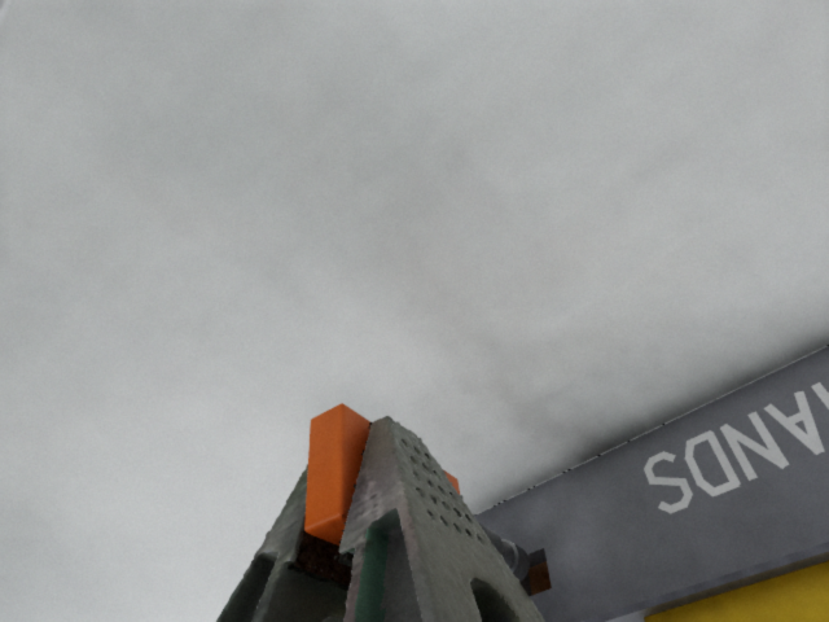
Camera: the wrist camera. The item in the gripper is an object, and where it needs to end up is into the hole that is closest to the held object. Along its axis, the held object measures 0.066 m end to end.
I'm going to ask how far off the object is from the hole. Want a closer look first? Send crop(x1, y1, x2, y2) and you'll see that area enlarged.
crop(450, 492, 580, 622)
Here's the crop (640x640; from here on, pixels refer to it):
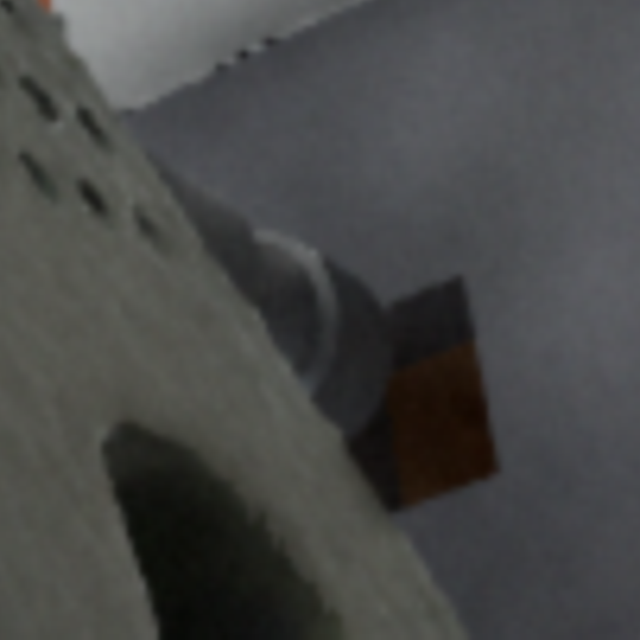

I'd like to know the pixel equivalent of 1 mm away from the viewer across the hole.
17.0

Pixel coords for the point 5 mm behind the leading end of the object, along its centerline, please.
(271, 330)

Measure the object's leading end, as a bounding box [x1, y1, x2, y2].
[244, 267, 398, 450]

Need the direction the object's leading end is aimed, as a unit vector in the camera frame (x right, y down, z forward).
[0.57, 0.54, 0.62]

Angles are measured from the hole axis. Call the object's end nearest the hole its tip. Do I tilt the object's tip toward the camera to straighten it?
Yes.

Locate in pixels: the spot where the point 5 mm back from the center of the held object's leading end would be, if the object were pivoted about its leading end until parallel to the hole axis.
(253, 319)

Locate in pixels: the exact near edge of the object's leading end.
(390, 397)

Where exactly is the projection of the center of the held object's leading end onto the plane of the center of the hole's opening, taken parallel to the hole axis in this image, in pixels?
(407, 407)

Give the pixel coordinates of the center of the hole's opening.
(402, 401)

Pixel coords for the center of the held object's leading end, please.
(320, 357)

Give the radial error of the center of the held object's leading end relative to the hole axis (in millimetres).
0

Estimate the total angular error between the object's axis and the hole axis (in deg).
13.0
